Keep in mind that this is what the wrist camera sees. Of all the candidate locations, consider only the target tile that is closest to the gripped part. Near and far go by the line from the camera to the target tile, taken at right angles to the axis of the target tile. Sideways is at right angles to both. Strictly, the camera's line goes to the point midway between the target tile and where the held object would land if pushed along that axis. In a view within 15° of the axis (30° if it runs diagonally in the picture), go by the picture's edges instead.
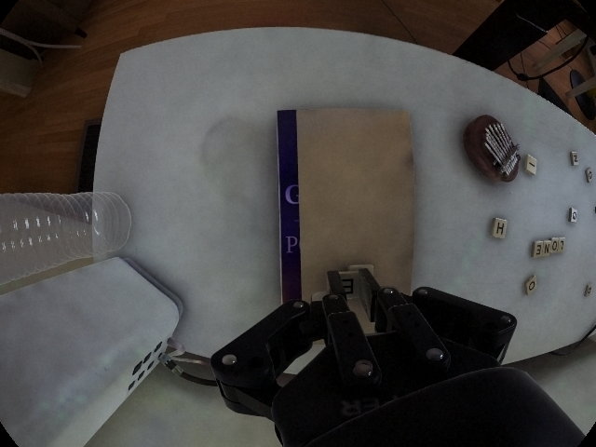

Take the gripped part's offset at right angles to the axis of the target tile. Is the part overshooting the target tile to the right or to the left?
left
